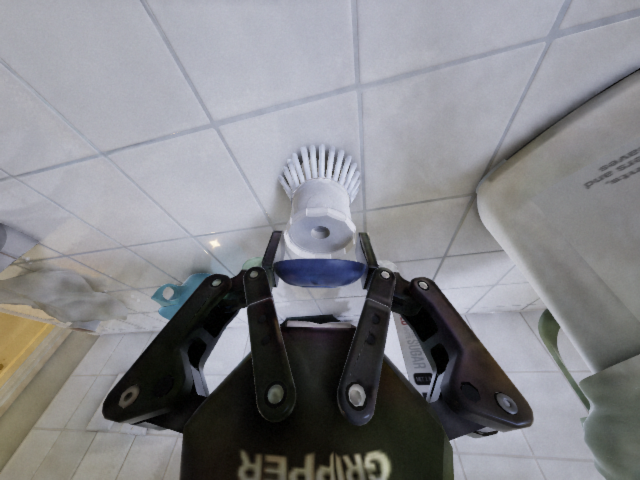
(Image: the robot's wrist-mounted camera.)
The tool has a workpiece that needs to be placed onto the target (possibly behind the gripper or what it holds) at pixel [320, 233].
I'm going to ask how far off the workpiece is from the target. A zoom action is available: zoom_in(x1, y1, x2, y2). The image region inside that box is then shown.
zoom_in(240, 190, 400, 350)
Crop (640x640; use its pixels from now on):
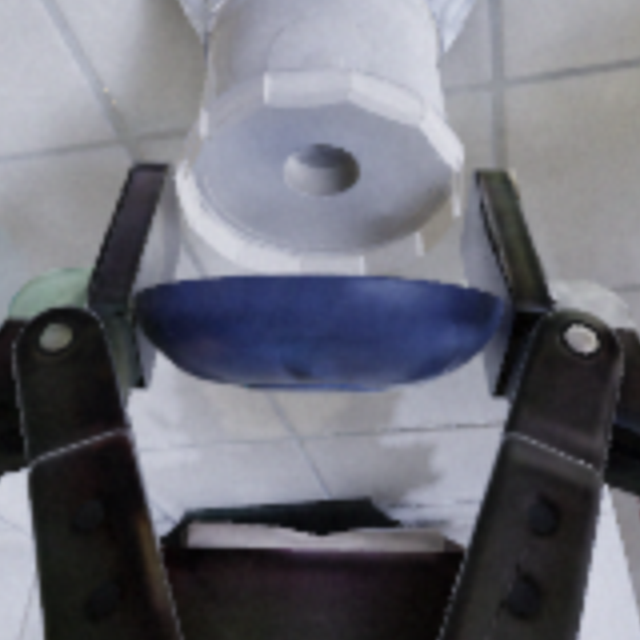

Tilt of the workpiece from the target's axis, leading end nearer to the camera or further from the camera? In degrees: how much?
Nearer, 26°

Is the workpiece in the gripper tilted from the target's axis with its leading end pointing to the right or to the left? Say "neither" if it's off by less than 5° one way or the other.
neither

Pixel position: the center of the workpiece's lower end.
(318, 300)

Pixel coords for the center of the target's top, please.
(321, 174)

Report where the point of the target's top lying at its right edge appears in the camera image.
(459, 176)

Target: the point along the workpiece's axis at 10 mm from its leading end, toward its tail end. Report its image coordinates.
(317, 363)

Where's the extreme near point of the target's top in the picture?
(323, 64)

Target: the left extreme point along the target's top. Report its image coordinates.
(182, 171)

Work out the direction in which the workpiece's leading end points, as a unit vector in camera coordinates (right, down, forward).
[0.01, -0.97, 0.26]

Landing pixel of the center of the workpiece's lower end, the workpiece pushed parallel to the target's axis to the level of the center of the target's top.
(320, 175)

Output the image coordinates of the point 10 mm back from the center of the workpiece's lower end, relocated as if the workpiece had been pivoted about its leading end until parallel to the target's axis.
(317, 355)
